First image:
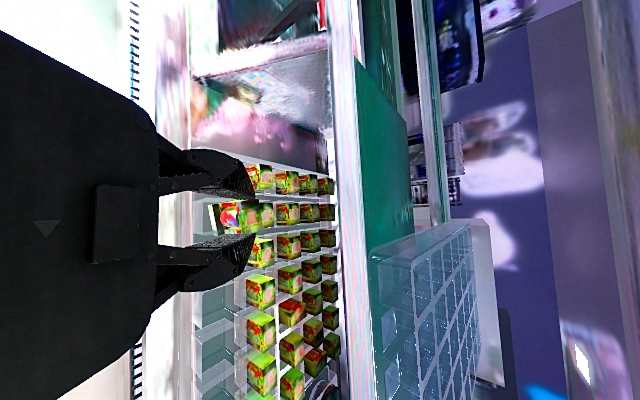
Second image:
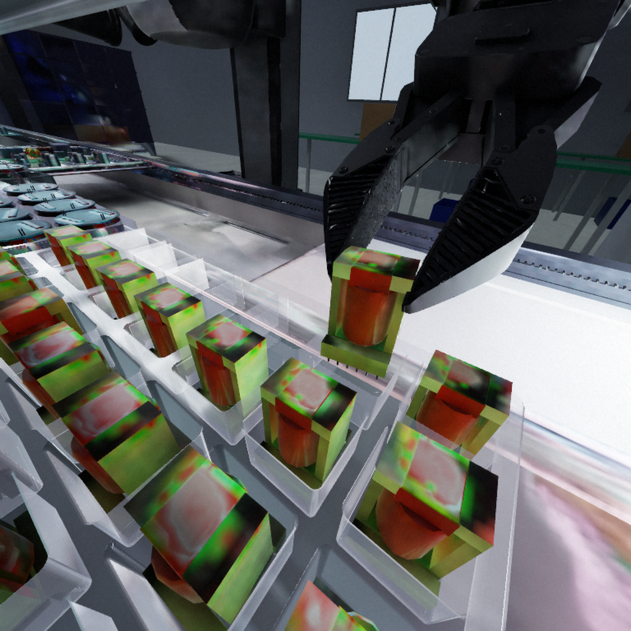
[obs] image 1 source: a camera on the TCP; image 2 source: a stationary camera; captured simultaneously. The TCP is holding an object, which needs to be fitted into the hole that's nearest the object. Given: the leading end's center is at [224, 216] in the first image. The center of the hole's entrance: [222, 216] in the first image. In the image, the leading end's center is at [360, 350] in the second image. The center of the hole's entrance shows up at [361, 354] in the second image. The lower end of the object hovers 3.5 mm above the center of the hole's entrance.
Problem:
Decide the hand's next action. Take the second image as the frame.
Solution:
Twist the object 11 degrees clockwise, as seen from its rear end. Then push it straight in.

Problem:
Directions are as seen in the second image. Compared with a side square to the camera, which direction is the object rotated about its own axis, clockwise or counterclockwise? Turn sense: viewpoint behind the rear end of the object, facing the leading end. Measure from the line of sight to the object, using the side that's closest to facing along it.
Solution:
clockwise

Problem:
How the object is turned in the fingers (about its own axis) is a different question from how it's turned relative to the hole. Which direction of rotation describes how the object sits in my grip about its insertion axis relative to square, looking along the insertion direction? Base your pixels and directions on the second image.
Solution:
Counterclockwise

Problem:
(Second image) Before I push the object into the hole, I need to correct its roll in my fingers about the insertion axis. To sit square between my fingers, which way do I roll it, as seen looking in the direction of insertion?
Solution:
Clockwise
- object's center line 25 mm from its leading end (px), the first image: [237, 216]
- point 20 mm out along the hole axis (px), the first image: [231, 215]
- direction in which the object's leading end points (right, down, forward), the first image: [-0.81, 0.06, 0.58]
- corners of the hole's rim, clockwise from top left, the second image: [309, 358], [348, 322], [410, 351], [379, 399]
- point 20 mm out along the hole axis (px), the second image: [368, 326]
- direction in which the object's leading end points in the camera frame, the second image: [-0.03, 0.79, 0.61]
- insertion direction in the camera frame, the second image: [-0.06, 0.80, 0.59]
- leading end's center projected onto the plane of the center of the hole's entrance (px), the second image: [359, 355]
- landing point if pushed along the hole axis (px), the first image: [223, 216]

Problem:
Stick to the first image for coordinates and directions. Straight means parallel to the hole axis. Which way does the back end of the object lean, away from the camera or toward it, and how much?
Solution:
Away from the camera, 2 degrees.
